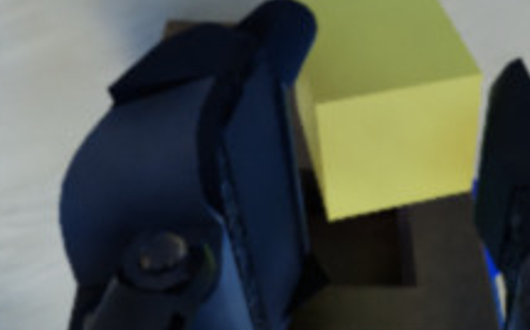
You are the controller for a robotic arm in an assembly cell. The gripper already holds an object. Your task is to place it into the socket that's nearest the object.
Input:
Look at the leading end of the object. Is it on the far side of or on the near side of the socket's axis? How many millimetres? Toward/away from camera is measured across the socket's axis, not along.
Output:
1 mm to the far side

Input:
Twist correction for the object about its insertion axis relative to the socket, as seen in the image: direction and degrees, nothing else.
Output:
clockwise 12°

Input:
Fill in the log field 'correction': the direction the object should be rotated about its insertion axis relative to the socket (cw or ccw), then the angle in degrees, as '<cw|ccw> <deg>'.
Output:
cw 12

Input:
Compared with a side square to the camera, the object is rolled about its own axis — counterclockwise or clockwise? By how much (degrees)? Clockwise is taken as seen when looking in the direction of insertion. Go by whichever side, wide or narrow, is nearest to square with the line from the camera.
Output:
14 degrees counterclockwise

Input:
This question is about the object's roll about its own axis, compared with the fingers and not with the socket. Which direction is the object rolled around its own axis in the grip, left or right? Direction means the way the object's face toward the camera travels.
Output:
Right

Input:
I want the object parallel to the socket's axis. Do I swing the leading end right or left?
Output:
Left

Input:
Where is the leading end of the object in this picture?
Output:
(379, 146)

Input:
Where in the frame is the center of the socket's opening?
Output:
(347, 223)

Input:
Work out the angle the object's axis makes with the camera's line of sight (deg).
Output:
45

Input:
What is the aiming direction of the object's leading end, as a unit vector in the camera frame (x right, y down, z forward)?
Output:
[0.02, 0.74, 0.67]

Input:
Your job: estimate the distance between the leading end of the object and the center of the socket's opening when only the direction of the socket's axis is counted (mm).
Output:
24

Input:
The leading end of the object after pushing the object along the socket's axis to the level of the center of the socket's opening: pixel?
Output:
(368, 223)

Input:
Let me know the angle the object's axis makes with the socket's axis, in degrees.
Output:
7
